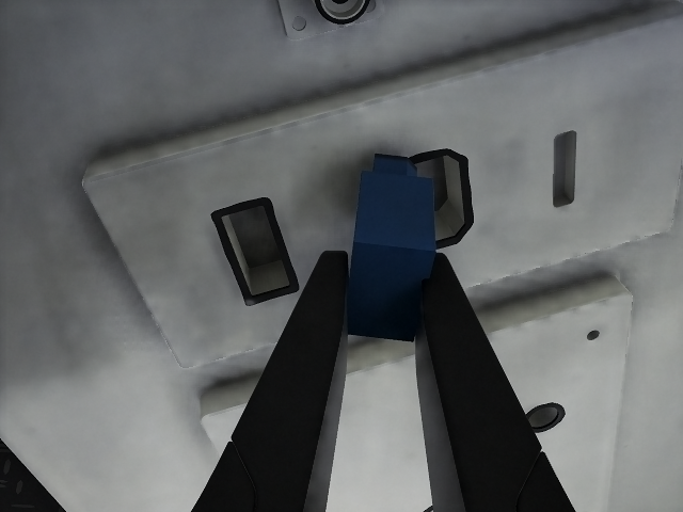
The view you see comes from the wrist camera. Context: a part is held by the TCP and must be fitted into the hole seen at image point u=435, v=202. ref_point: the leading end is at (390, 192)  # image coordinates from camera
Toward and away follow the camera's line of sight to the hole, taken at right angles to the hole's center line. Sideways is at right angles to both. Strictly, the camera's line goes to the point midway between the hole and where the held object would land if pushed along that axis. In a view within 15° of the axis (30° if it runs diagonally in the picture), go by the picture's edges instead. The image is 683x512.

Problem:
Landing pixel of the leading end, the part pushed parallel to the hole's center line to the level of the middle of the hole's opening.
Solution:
(386, 184)

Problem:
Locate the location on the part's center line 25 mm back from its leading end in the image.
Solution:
(386, 288)

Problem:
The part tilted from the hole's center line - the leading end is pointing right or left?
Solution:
right

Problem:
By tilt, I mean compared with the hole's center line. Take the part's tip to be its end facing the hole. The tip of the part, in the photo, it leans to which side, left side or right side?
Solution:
right

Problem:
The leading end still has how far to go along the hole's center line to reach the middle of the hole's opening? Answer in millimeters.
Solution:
3.1 mm

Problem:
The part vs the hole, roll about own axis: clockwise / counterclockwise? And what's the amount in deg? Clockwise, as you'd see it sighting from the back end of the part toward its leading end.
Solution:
clockwise, 16 degrees

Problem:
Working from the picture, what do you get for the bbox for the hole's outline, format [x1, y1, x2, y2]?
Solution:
[399, 151, 467, 249]

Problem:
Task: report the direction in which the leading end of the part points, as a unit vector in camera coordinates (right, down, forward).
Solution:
[0.09, -0.68, 0.72]

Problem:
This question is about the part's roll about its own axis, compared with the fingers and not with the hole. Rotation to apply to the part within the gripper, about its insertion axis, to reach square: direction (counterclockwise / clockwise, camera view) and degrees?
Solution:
counterclockwise, 6°

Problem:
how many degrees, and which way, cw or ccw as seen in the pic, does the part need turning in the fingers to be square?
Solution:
6° ccw

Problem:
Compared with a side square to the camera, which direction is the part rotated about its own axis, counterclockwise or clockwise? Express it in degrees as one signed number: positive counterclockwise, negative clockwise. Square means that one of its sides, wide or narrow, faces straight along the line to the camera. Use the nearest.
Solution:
-5

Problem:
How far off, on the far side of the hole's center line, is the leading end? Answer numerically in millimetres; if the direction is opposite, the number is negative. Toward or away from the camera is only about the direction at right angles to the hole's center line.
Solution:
-9.5

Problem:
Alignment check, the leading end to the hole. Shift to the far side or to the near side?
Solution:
far side

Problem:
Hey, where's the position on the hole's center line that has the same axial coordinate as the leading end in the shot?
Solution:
(440, 210)
